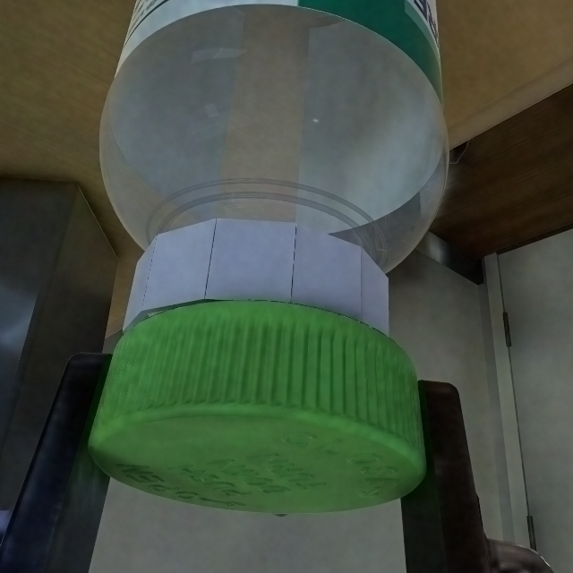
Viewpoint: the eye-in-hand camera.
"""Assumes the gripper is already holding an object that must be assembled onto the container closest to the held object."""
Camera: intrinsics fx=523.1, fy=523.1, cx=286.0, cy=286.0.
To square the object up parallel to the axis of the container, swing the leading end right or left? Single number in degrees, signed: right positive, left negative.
0
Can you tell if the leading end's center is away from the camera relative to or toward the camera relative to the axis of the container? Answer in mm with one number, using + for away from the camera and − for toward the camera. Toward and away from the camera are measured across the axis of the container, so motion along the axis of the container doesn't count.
1
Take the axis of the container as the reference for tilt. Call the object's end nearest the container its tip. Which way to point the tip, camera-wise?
Toward the camera.
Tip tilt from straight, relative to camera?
10° away from the camera.
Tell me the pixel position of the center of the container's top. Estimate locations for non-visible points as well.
(256, 352)
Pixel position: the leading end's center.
(264, 381)
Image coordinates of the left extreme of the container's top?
(124, 340)
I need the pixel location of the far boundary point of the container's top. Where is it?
(254, 385)
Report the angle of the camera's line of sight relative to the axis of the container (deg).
72 deg
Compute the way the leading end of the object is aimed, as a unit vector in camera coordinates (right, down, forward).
[0.05, -0.81, 0.58]
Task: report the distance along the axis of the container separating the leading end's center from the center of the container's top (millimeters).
6 mm
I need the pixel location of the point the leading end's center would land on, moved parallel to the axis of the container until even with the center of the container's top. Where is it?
(267, 354)
